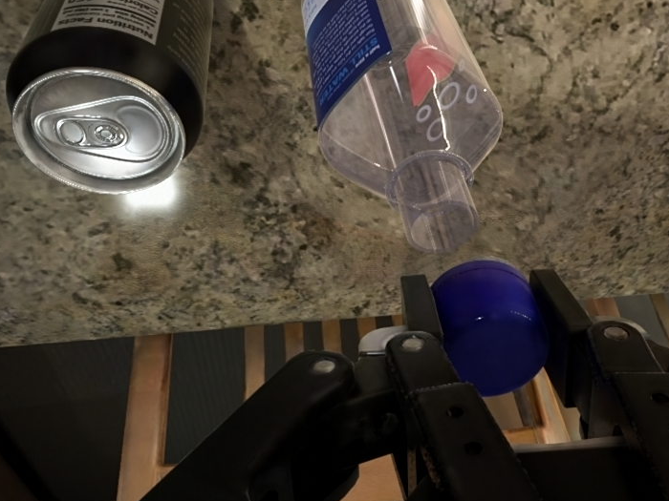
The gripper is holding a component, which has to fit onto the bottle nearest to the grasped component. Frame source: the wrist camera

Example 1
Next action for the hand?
Swing the component's tail end 16° farther from the camera, pivoting on its leading end. Shift the component 0.3 cm left and 0.7 cm farther from the camera. Then guide it straight on.
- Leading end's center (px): [477, 304]
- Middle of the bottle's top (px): [442, 227]
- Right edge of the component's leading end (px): [530, 289]
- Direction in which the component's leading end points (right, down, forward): [-0.10, -0.50, 0.86]
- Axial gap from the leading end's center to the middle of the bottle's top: 3.8 cm
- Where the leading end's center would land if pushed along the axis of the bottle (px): [447, 212]
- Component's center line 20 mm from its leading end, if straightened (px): [497, 366]
